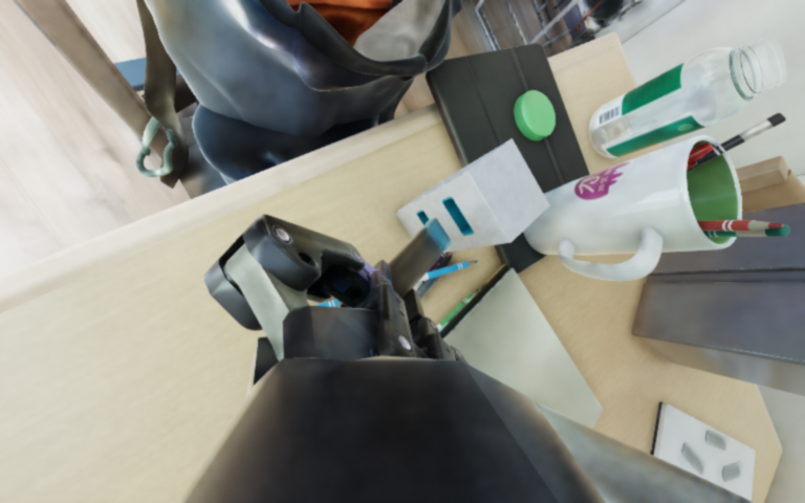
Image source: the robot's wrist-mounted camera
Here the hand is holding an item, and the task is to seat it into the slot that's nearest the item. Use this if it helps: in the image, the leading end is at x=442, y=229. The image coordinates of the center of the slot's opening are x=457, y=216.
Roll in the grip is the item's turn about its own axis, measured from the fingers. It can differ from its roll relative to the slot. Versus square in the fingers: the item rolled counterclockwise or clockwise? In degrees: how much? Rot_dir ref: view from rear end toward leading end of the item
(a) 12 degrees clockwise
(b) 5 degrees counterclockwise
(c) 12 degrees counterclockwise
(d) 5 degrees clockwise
a

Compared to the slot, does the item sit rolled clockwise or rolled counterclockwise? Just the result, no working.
Clockwise

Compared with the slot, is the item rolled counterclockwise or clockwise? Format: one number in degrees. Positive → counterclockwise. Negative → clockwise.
-11

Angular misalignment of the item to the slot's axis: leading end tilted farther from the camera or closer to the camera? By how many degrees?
0 degrees

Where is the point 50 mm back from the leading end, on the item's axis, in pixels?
x=397, y=279

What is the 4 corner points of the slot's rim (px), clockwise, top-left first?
x=442, y=202, x=451, y=197, x=473, y=231, x=463, y=234

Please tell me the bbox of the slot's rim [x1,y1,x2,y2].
[442, 197, 473, 234]

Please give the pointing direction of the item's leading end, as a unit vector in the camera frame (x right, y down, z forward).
[0.64, -0.68, 0.37]

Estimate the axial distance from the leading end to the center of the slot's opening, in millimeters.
16.9 mm

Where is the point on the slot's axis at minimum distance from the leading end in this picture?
x=442, y=229

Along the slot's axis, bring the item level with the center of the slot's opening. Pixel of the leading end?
x=457, y=217

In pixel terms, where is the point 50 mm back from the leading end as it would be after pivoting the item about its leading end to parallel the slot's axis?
x=390, y=271

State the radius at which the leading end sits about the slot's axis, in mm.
0.7 mm
